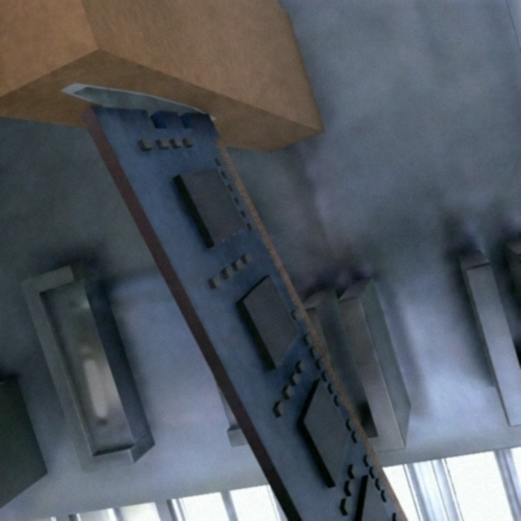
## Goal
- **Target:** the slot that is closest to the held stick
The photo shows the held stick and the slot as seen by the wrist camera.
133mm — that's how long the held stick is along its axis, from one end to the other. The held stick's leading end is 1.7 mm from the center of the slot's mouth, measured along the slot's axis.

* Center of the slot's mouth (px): (156, 108)
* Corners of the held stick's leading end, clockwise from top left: (78, 112), (89, 105), (208, 114), (201, 118)
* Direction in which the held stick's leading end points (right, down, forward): [-0.44, -0.89, -0.08]
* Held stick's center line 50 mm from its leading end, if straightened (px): (287, 516)
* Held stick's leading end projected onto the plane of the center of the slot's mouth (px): (153, 99)

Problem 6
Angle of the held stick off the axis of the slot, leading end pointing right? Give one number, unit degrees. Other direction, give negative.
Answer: -9

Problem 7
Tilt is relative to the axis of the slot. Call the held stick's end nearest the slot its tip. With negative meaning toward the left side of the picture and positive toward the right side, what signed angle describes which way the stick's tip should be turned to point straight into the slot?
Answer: +9°

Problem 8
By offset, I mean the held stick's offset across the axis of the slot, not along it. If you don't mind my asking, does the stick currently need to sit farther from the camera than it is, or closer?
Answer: farther

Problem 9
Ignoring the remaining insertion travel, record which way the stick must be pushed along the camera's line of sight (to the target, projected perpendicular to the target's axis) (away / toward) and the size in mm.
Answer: Away, 4 mm

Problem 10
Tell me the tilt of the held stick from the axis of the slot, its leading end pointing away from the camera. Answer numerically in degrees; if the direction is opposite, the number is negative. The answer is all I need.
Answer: -1

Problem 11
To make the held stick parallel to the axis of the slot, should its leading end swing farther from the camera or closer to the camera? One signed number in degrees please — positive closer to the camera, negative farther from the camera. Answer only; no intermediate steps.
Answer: -1

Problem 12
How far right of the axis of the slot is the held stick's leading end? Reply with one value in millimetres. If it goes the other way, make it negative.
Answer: 0
